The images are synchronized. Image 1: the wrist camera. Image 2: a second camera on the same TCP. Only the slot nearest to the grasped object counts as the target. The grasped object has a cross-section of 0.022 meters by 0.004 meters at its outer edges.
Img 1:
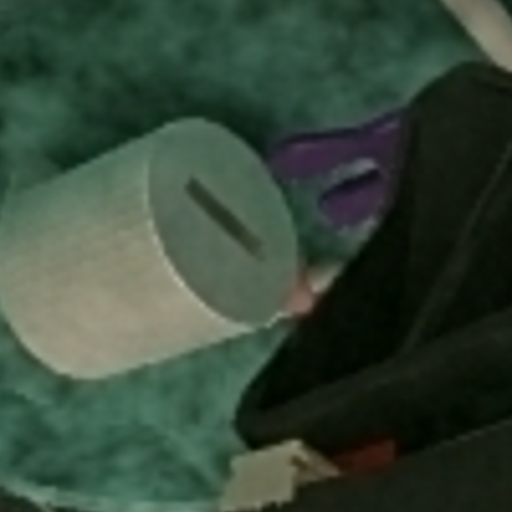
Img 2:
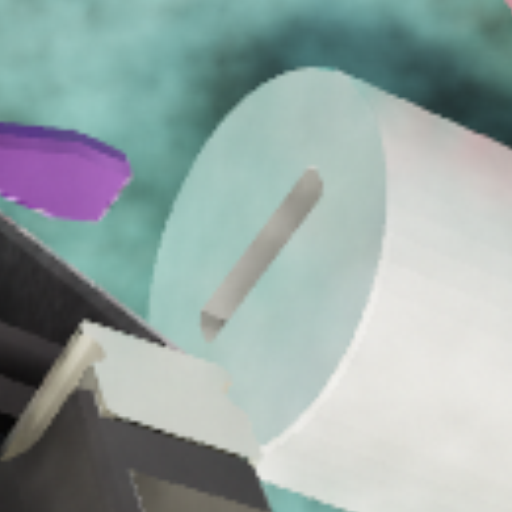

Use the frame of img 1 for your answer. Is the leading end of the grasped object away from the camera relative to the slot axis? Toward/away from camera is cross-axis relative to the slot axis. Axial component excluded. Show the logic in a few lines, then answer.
Img 1: leading end at (301, 191), slot at (227, 220)
Img 2: leading end at (76, 245), slot at (259, 254)
Let g be the gap along the axis, d the offset away from img 1's camera, and s the offset downward in img 1
s ≈ 0.3 mm
In img 1 it looks 14.0 mm out along the axis: 0.8 g + 0.6 d = 14.0
In img 2 it looks 6.0 mm across the axis (down is positive): -0.91 d - 0.42 s = 6.0
Solving: g = 22.5 mm, d = -6.7 mm
So: No

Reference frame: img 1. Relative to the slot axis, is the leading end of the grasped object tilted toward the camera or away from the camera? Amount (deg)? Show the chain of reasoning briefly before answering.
If it were straight, the grasped object would be seen about 57° from end-on
It's seen about 59° from end-on
Its rear end leans 59 - 57 = 2° away from the camera, so its leading end points toward the camera
So: 2° toward

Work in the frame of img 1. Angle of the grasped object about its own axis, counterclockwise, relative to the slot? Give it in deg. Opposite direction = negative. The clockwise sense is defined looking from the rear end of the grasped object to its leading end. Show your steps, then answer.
Across its leading end, its midline runs from (261, 153) to (338, 227)
Matched to the slot, that would run from (262, 151) to (338, 230)
So it's rolled about 3° counterclockwise
So: 3

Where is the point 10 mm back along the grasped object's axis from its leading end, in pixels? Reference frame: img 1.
(347, 172)

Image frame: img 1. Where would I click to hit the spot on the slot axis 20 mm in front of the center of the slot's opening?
(308, 187)

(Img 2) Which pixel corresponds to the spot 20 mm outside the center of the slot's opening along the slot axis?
(105, 191)

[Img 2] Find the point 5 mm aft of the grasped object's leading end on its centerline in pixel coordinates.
(35, 227)

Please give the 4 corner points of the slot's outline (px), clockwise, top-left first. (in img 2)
(312, 160), (326, 190), (207, 348), (196, 316)

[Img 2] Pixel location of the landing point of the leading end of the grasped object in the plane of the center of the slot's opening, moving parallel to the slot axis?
(255, 316)

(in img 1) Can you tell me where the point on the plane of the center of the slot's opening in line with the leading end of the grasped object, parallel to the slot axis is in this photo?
(207, 230)

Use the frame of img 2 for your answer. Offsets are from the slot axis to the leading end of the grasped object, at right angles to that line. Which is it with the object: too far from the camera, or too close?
Too close to the camera, 3.0 mm.

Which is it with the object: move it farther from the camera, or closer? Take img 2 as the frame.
Move it farther from the camera, 3.0 mm.

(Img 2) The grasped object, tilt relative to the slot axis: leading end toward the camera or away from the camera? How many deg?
0°

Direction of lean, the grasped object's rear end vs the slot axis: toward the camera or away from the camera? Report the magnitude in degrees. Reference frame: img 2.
0°
